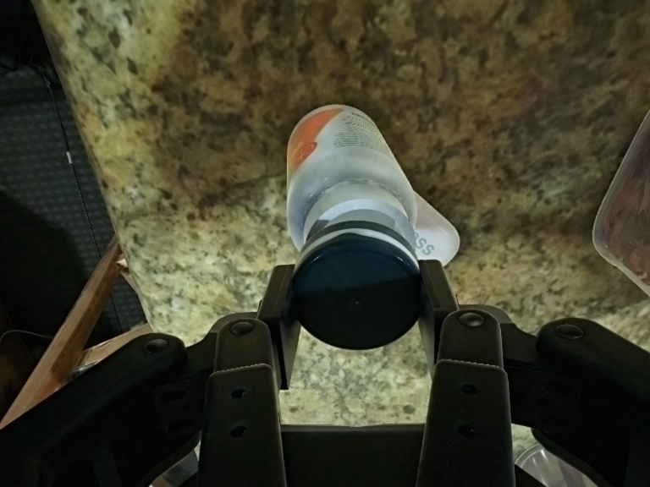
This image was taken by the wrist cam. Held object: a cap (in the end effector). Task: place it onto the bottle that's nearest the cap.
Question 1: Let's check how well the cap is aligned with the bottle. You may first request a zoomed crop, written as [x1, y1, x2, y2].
[270, 140, 480, 350]
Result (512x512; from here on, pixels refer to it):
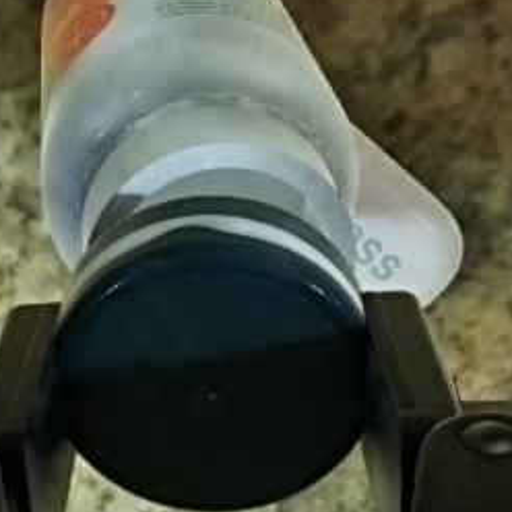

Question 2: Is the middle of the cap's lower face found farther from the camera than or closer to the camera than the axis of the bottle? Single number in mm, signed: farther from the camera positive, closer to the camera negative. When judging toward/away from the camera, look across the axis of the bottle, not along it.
2.3

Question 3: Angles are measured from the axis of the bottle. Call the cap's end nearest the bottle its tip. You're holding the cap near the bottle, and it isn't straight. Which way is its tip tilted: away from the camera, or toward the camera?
away

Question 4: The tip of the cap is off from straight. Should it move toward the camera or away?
toward

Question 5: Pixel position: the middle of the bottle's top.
(221, 268)

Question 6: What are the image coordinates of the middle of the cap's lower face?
(211, 329)

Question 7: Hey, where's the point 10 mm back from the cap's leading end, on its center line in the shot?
(211, 373)

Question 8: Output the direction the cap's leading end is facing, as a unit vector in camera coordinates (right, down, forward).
[0.06, -0.50, 0.87]

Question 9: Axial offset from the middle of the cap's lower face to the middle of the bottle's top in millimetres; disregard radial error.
10.8 mm

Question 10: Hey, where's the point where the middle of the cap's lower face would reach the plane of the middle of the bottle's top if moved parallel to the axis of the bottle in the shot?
(202, 286)

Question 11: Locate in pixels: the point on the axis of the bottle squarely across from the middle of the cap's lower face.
(231, 310)
